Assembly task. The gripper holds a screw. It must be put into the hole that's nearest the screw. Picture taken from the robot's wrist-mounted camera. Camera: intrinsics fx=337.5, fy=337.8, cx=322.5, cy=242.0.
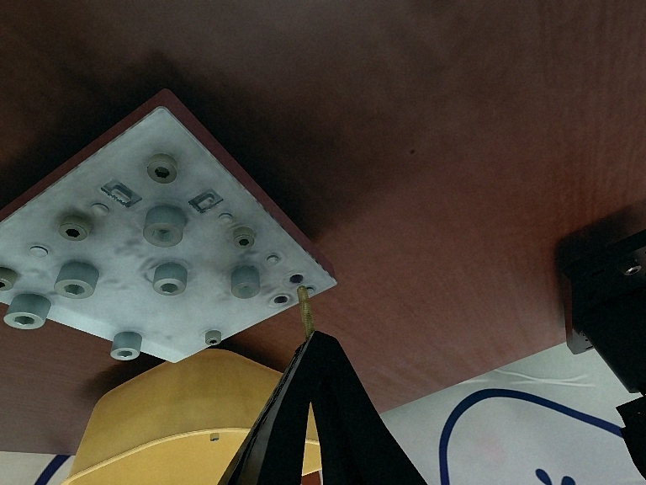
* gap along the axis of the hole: 3.7 mm
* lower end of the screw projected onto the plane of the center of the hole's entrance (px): (300, 281)
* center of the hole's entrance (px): (296, 279)
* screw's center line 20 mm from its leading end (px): (308, 324)
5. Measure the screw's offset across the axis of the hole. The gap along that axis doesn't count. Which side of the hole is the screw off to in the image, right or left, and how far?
Right, 1.6 mm
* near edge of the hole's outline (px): (295, 275)
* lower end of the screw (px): (301, 287)
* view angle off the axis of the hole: 53°
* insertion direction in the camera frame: [-0.20, -0.72, 0.66]
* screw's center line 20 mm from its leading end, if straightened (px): (308, 324)
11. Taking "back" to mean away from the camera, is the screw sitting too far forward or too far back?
too far back
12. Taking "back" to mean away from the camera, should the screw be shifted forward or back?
forward
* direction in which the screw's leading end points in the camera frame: [-0.20, -0.72, 0.67]
